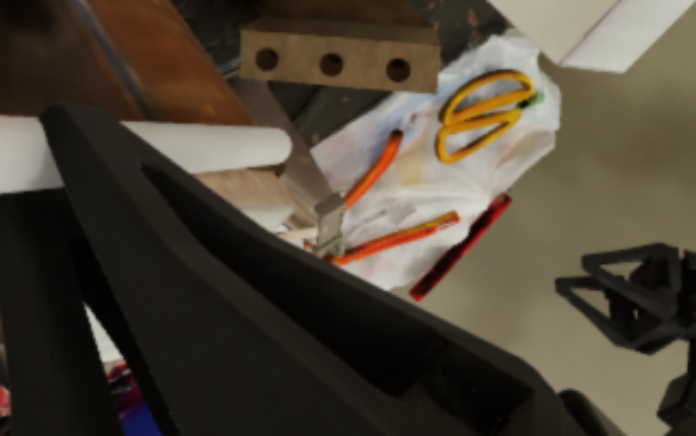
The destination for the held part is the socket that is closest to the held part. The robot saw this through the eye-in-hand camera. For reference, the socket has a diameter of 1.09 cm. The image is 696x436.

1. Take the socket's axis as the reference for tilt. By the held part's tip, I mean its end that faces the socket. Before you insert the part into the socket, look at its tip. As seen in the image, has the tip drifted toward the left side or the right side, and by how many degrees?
The right side, 9 degrees
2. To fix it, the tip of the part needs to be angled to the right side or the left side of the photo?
It needs to be angled to the left side.
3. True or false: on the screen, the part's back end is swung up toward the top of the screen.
True
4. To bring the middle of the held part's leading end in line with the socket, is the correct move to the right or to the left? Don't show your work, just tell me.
Right
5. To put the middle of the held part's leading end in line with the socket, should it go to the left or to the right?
Right
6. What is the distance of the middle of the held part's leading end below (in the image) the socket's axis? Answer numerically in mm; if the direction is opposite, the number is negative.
0.8
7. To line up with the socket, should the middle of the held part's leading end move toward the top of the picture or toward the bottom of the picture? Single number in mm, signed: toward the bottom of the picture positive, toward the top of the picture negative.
-0.8
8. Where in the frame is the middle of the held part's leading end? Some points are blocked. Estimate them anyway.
(274, 145)
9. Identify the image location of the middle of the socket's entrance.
(331, 64)
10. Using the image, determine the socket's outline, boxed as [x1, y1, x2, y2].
[319, 52, 343, 76]
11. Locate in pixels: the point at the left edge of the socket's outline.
(319, 64)
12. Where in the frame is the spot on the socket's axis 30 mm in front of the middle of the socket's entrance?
(325, 76)
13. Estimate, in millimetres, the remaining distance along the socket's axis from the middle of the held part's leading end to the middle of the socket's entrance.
Unclear from nearly end-on: probably 123 to 160 mm. A look from the side would help.
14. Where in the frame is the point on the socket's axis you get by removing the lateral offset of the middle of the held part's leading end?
(294, 144)
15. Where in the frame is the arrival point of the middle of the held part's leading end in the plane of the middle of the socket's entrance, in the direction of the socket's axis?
(319, 66)
